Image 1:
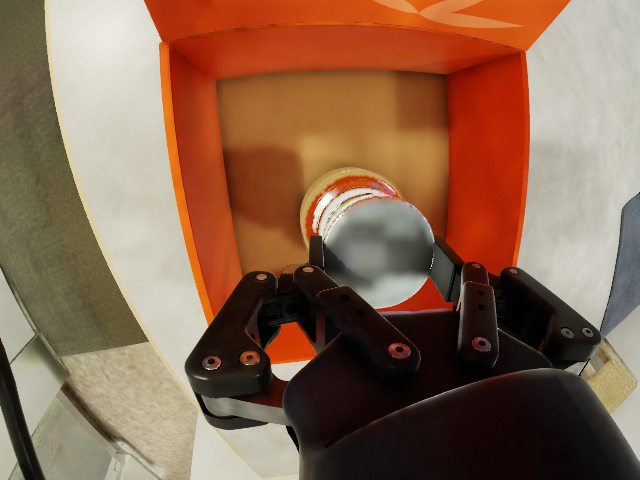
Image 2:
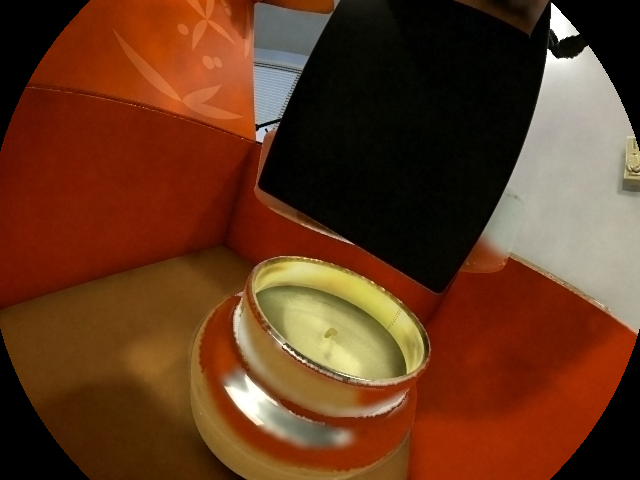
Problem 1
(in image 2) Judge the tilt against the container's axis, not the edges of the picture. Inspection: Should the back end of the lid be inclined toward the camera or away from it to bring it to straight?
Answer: The back end should be inclined 7° away from the camera.

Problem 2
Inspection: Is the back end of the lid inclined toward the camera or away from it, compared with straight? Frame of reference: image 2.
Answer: The back end is inclined 7° toward the camera.

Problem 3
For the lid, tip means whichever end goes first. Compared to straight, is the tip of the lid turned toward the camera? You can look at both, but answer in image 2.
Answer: No

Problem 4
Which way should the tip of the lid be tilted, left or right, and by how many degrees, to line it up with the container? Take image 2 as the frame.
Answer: Left, 9 degrees

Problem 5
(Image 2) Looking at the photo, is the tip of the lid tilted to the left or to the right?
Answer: To the right.

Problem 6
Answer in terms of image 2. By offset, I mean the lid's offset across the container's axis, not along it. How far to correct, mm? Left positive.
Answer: -1.9 mm

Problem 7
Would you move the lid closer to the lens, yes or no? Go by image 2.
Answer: No

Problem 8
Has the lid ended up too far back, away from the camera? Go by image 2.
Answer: No
